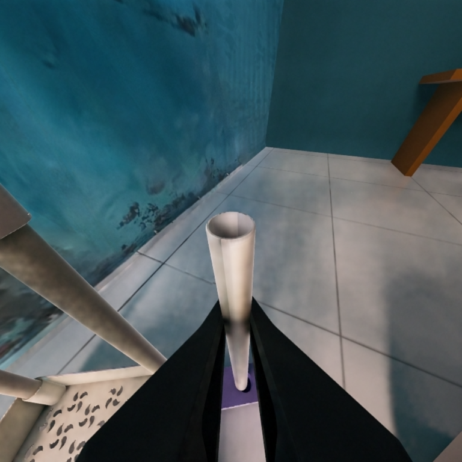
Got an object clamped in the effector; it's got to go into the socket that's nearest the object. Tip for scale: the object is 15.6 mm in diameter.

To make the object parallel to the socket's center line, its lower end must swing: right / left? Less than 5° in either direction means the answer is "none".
none
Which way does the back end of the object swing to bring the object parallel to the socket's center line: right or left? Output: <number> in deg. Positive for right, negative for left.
+3.3
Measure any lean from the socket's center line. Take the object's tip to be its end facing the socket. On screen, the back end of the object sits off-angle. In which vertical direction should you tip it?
Down
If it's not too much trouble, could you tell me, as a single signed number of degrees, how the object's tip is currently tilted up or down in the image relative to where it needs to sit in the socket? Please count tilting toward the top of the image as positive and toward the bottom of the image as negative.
-2.5°
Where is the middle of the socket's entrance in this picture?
[244, 381]
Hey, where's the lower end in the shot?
[241, 381]
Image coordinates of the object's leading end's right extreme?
[247, 381]
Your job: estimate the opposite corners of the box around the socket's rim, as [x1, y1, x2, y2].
[237, 371, 252, 392]
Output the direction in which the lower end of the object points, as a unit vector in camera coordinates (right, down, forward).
[0.05, 0.79, 0.61]
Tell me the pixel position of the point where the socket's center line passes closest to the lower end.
[245, 381]
